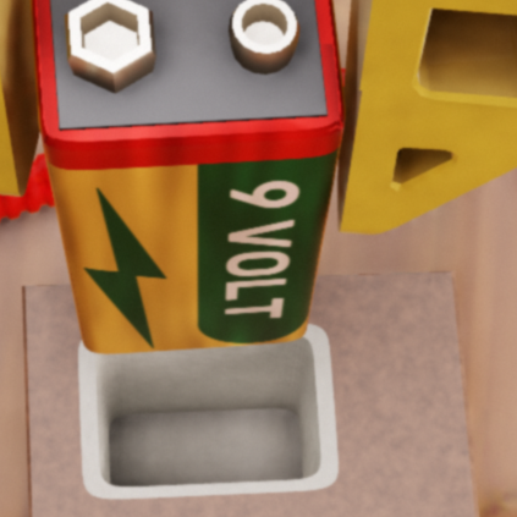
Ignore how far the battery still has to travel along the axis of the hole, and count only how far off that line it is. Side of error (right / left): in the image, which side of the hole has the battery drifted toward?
Left
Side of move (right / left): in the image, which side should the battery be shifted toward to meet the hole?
Right
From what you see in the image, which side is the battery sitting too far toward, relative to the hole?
The left
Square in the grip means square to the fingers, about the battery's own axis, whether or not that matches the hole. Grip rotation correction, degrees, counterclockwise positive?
-9°
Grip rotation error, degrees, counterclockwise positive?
+9°
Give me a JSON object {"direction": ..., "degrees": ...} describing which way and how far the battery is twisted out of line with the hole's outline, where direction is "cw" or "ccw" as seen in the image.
{"direction": "ccw", "degrees": 2}
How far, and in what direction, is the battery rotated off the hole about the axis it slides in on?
2 degrees counterclockwise
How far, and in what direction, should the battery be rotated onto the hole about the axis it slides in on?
2 degrees clockwise
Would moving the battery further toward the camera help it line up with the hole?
Yes
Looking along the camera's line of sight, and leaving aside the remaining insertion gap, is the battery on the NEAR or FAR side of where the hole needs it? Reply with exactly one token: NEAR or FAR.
FAR
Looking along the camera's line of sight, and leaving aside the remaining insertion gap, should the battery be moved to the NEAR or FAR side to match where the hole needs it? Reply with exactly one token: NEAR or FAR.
NEAR
